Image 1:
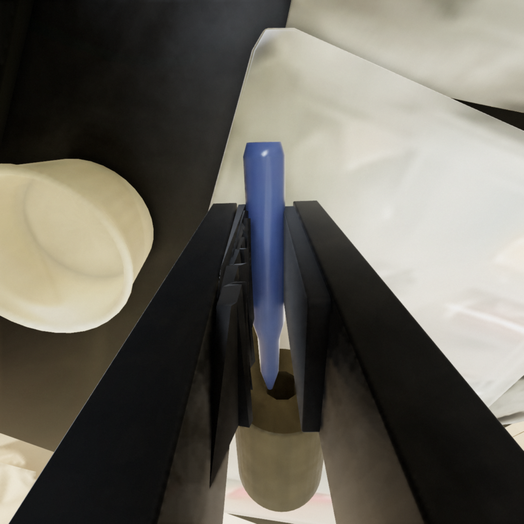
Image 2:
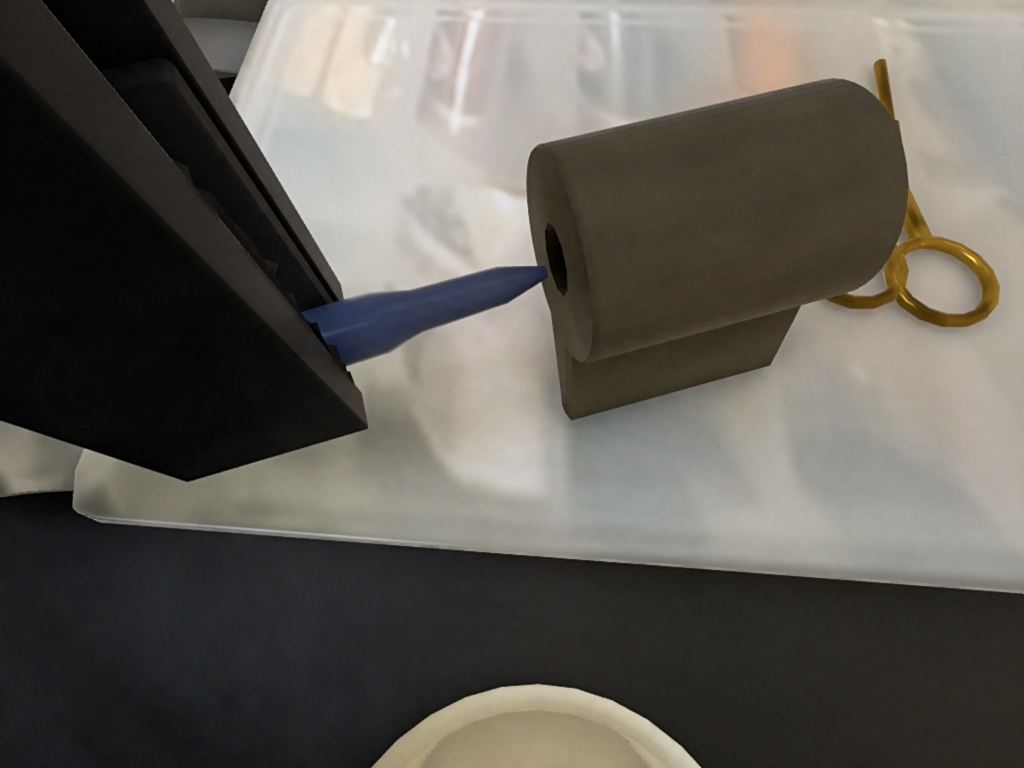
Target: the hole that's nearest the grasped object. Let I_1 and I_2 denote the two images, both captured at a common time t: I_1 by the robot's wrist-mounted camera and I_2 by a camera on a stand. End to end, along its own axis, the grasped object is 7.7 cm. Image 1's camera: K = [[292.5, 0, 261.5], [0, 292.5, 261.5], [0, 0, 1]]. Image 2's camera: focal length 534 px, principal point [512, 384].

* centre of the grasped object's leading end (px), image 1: [270, 387]
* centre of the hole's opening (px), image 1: [281, 384]
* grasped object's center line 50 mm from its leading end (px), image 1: [266, 250]
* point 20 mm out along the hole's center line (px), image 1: [282, 342]
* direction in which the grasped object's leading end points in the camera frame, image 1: [0.03, 0.91, 0.41]
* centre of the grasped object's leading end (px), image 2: [545, 271]
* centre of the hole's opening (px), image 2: [555, 259]
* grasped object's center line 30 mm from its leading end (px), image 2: [362, 327]
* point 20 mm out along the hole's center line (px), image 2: [439, 288]
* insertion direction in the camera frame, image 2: [0.96, -0.26, 0.09]
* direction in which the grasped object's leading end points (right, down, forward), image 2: [0.95, -0.30, 0.03]
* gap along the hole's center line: 3.2 mm
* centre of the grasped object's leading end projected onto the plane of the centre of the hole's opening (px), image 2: [565, 266]
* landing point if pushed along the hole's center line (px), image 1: [270, 393]
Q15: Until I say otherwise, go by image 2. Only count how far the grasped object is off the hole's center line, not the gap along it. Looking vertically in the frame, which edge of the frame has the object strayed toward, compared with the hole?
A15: The bottom edge
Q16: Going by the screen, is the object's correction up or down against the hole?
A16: The correction is up on the screen.
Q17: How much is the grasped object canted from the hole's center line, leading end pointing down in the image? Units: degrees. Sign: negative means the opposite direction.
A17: -3
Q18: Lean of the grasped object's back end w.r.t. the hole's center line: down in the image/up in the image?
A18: down
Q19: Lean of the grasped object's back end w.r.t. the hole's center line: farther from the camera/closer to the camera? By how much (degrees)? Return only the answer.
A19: farther, 3 deg
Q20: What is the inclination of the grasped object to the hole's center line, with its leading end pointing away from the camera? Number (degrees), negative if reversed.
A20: -3
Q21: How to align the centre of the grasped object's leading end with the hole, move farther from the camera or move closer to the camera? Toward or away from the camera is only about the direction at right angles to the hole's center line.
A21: farther
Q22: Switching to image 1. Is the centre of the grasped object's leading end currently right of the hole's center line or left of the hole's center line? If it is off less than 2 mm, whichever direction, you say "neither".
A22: left
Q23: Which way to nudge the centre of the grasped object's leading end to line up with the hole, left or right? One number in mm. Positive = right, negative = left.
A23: 4.0
